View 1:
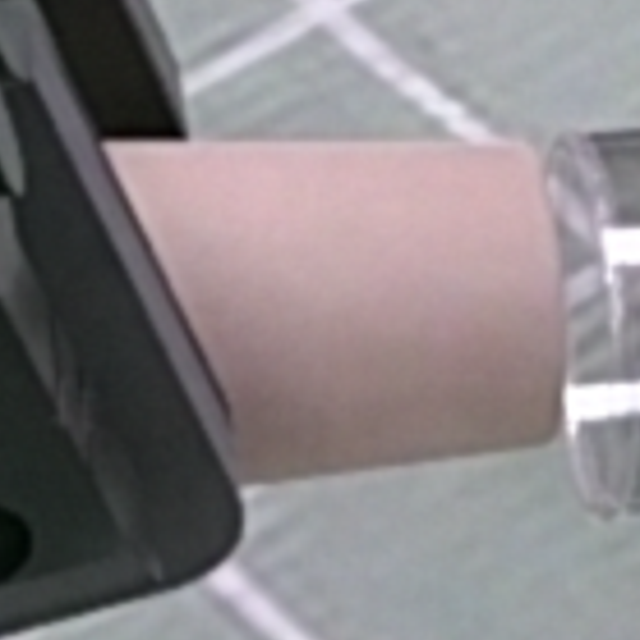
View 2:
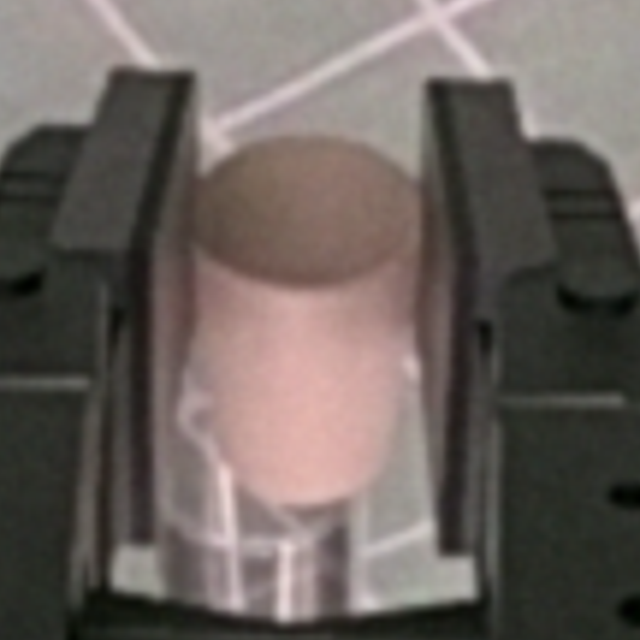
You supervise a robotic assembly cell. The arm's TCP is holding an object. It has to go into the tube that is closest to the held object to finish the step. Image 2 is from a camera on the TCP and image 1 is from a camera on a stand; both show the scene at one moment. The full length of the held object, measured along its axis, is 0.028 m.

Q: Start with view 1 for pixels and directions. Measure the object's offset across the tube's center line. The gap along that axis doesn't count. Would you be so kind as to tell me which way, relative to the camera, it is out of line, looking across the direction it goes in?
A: Away from the camera
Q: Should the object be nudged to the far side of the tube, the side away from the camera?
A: No
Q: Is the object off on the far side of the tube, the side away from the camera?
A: Yes
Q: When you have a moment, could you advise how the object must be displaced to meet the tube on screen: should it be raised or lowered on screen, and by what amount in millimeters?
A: Lowered, 1.8 mm
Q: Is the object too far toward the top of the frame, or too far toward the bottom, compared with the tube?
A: Too far toward the top
